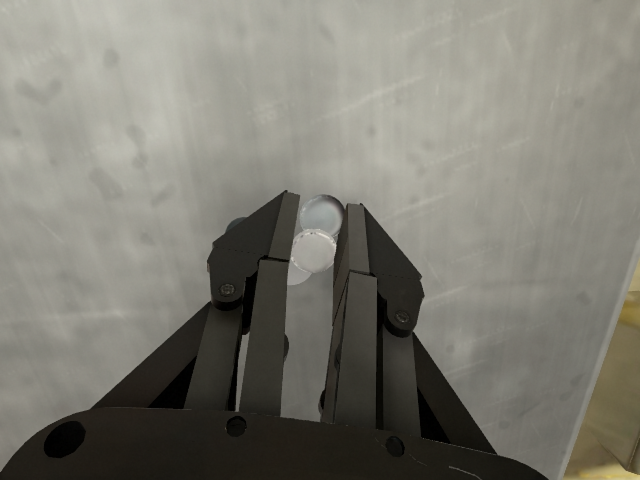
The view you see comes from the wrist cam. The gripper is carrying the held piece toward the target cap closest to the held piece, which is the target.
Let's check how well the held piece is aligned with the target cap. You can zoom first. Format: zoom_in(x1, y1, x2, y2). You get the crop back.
zoom_in(200, 120, 380, 300)
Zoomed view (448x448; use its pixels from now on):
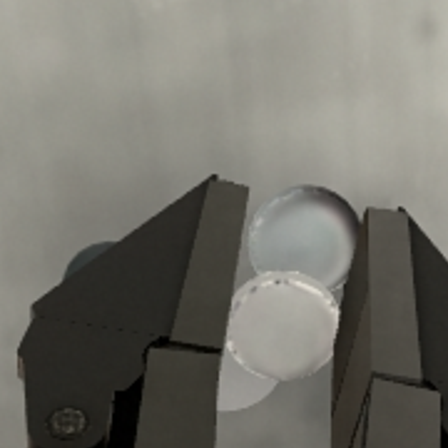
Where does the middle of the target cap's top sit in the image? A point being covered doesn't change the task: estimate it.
(306, 245)
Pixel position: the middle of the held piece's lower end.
(282, 324)
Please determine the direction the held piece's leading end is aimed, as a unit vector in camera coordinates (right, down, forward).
[-0.04, -0.42, 0.91]
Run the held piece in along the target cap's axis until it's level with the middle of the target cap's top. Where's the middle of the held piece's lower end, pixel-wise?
(281, 315)
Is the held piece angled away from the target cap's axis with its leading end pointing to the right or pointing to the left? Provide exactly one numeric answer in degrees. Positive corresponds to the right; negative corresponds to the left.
+4
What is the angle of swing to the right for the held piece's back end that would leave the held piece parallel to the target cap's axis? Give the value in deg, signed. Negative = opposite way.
+4
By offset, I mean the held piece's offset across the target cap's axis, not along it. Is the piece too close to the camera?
No.
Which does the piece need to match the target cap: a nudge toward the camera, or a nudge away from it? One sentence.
It needs a nudge toward the camera.
